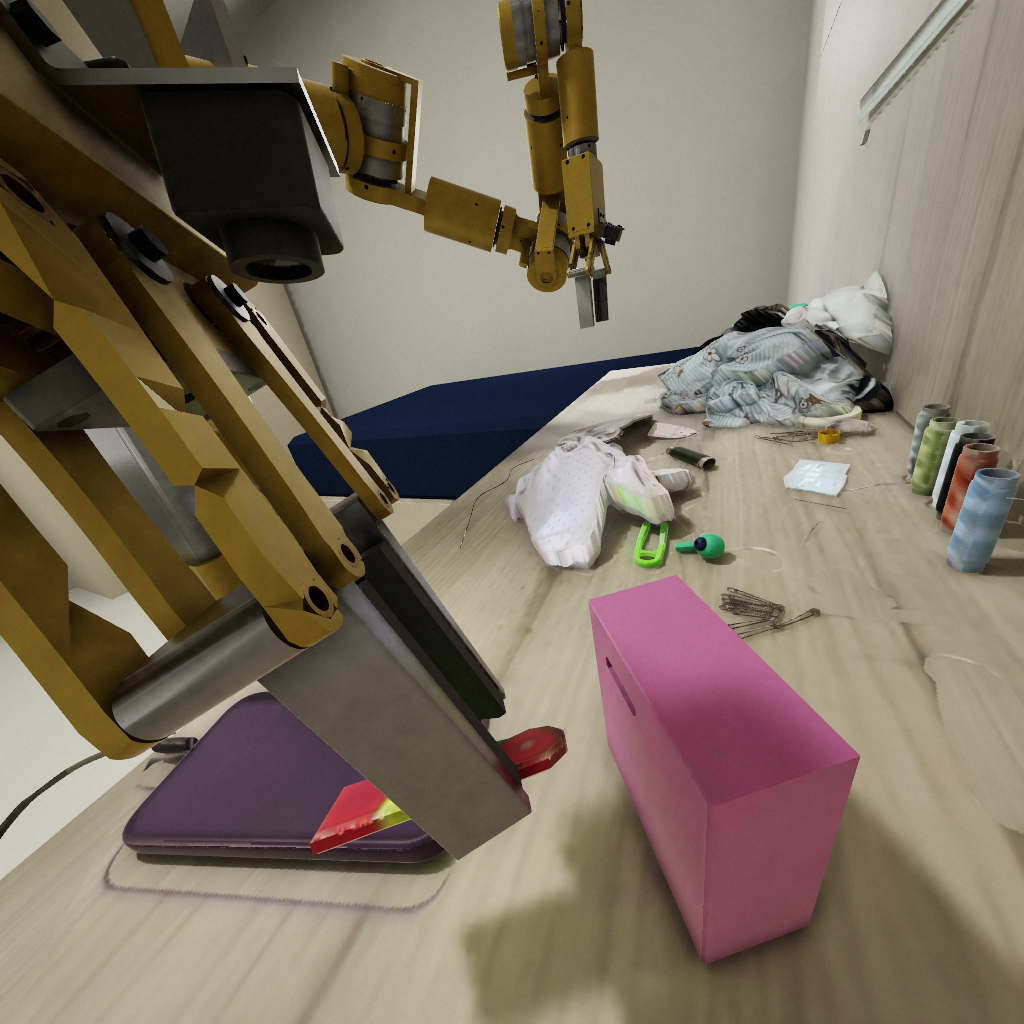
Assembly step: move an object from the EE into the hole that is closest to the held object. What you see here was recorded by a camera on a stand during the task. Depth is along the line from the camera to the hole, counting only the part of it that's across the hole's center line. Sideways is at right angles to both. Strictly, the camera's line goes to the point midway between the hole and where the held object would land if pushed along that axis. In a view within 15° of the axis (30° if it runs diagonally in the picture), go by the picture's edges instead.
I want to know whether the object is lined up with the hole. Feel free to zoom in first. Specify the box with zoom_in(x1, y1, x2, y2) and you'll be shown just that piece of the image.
zoom_in(250, 450, 770, 970)
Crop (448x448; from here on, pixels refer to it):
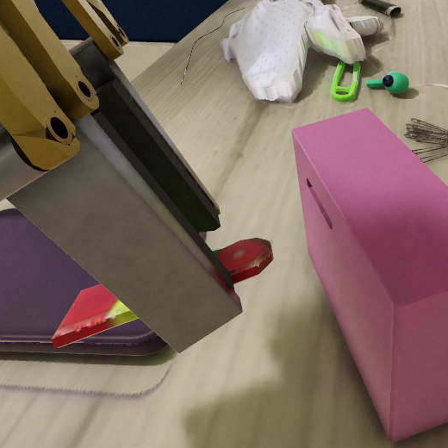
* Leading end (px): (273, 248)
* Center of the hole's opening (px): (318, 202)
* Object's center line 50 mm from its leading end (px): (131, 296)
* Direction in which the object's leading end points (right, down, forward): [0.96, -0.26, 0.10]

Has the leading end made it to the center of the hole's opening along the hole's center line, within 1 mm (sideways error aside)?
No
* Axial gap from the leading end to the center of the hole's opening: 20.5 mm
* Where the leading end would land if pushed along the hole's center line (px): (328, 231)

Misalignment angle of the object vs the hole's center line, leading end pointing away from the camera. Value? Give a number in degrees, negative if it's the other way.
0.2

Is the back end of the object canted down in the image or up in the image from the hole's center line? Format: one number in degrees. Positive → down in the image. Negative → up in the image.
0.9

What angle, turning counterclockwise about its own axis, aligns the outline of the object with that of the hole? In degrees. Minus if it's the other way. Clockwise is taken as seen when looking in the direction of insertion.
-30.4

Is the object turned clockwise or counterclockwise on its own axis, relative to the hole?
Counterclockwise

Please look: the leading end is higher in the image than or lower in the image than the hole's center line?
Lower

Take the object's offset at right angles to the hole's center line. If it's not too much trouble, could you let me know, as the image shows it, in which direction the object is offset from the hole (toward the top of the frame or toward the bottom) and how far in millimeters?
Toward the bottom of the frame, 9.6 mm

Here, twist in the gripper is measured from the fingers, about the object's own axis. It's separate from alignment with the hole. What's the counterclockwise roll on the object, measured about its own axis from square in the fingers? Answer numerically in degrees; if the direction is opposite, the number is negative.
20.3
